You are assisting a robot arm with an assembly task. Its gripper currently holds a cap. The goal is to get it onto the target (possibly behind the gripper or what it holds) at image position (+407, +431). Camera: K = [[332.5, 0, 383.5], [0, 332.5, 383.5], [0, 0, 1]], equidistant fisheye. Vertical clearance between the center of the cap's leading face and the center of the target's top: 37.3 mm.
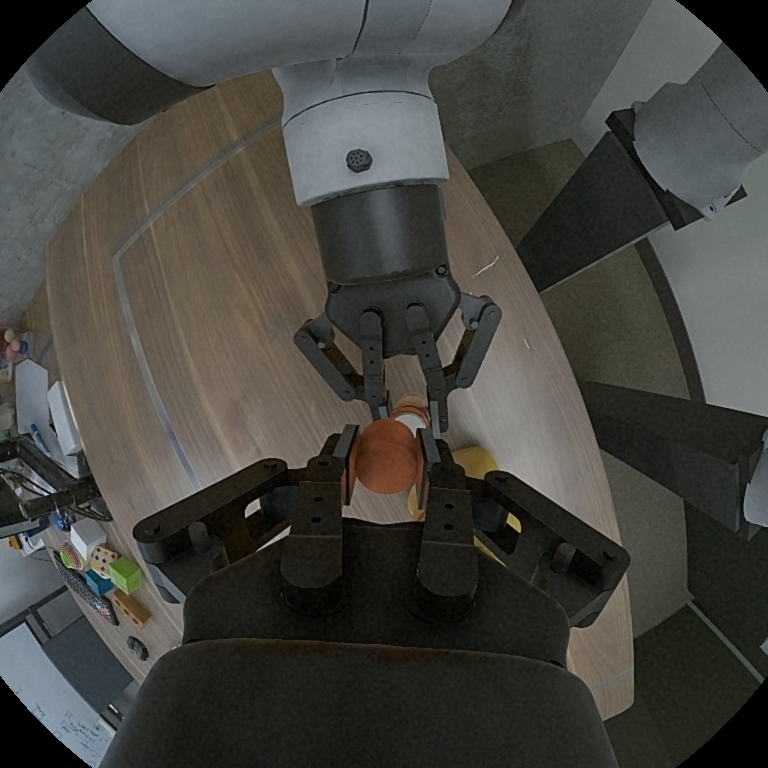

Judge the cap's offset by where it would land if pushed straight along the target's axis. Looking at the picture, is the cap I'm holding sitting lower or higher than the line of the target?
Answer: higher

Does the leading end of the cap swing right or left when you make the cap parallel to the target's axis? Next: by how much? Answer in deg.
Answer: right, 6°

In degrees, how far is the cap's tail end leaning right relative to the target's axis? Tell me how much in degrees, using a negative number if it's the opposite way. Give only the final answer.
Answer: 6

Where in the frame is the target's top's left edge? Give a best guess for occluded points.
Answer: [388, 431]

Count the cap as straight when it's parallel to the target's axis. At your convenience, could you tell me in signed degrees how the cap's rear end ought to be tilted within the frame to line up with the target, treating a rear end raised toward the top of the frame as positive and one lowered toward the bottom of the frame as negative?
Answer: +10°

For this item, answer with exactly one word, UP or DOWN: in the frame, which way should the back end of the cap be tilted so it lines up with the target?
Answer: UP

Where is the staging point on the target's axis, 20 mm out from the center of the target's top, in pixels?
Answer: [404, 440]

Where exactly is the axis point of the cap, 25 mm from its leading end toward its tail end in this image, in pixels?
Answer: [386, 469]

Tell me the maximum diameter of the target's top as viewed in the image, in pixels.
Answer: 38 px

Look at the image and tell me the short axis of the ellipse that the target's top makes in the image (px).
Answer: 36 px

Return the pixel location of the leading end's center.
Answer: [387, 444]

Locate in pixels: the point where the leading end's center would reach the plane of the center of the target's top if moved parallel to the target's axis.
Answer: [395, 428]

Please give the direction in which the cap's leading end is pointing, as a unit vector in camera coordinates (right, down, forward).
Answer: [0.03, -0.26, 0.97]
